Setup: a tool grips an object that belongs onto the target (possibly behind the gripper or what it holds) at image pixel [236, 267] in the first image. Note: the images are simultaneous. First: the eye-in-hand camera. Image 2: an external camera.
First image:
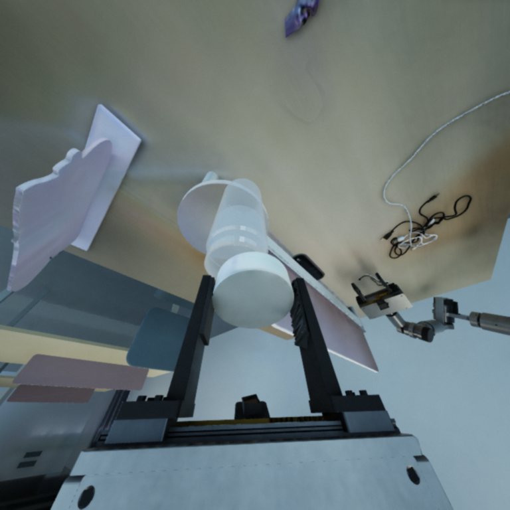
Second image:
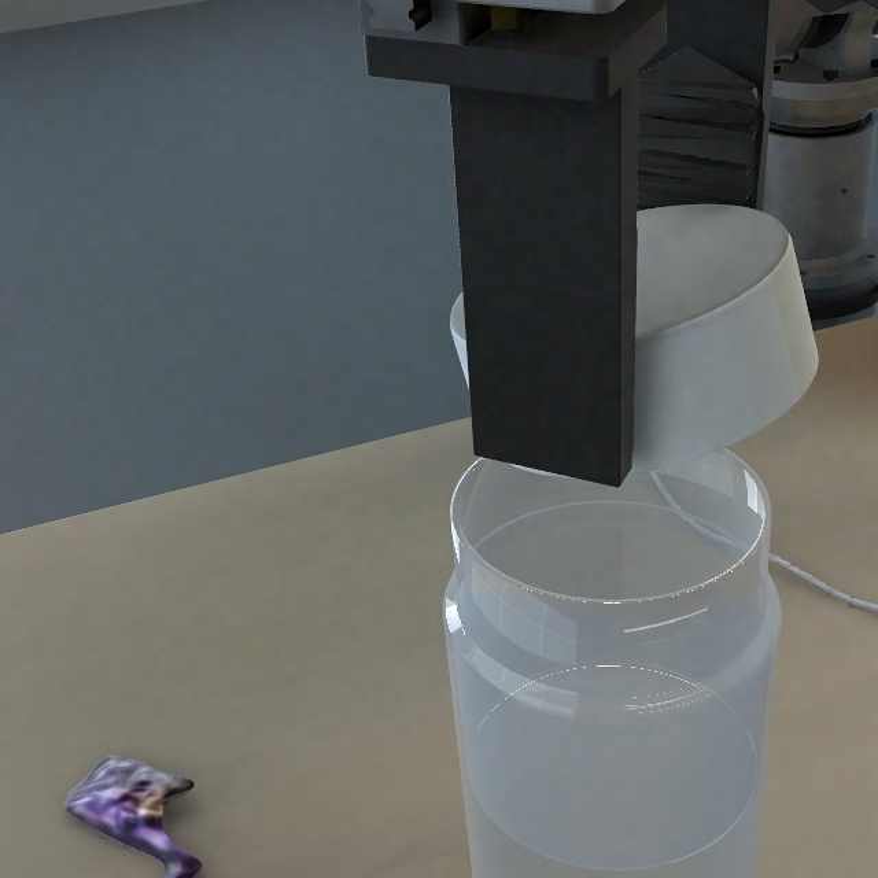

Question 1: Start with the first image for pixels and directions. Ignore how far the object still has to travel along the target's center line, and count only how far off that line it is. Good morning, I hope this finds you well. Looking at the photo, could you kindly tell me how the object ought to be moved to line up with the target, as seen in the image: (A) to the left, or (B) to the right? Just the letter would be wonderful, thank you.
A
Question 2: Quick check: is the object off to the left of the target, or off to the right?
It's off to the right.
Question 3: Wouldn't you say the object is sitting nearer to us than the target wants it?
No
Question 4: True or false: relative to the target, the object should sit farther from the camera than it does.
False
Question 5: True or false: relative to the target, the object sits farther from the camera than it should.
True
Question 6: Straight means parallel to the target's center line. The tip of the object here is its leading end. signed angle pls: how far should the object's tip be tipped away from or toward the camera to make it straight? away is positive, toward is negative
-15°
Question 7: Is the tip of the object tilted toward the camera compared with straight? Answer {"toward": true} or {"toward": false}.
{"toward": false}
